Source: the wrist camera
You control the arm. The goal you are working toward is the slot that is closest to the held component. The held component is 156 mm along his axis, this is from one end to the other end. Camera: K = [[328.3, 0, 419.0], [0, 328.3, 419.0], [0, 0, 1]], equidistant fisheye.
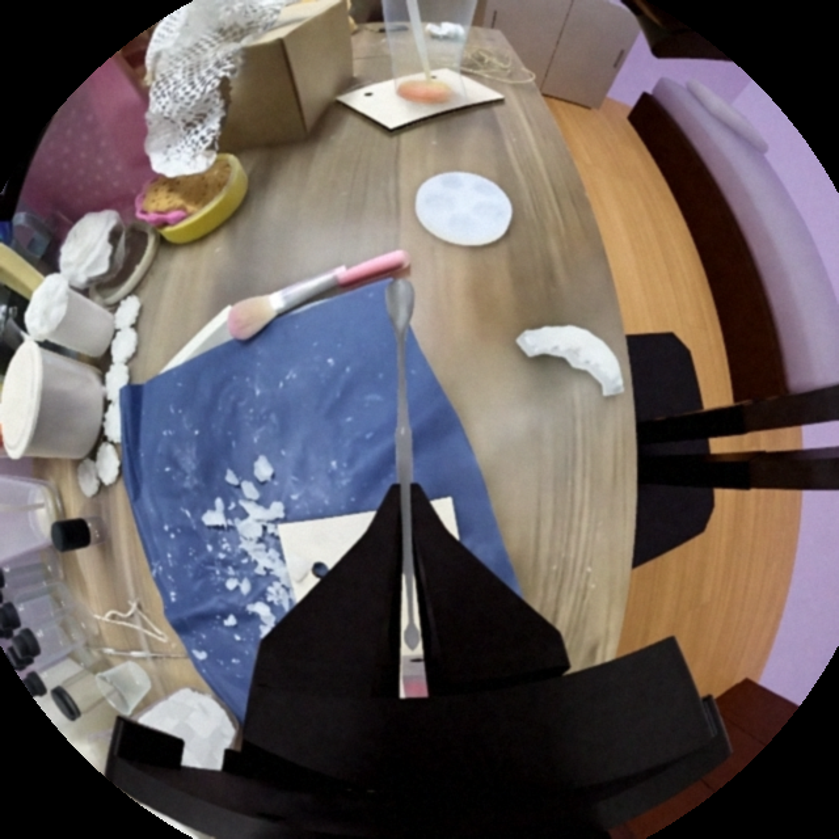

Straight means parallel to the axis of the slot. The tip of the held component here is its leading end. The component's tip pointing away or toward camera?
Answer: toward
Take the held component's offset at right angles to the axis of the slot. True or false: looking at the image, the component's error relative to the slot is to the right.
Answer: False
